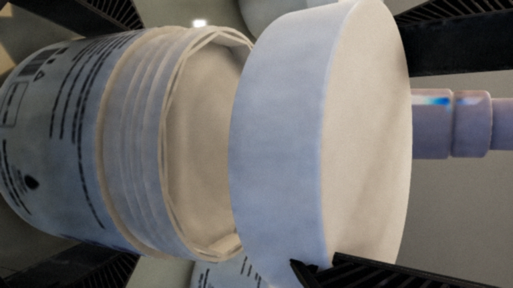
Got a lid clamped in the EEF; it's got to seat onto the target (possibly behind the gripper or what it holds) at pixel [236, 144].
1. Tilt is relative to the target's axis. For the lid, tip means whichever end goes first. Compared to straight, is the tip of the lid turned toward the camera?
No

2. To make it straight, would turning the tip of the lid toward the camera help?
Yes

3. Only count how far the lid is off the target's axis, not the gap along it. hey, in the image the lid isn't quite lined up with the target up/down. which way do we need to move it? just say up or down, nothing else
up

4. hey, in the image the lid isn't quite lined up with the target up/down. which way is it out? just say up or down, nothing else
down

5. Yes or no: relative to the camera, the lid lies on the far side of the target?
Yes

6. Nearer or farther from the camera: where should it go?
nearer

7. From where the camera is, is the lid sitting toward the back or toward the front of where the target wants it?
back
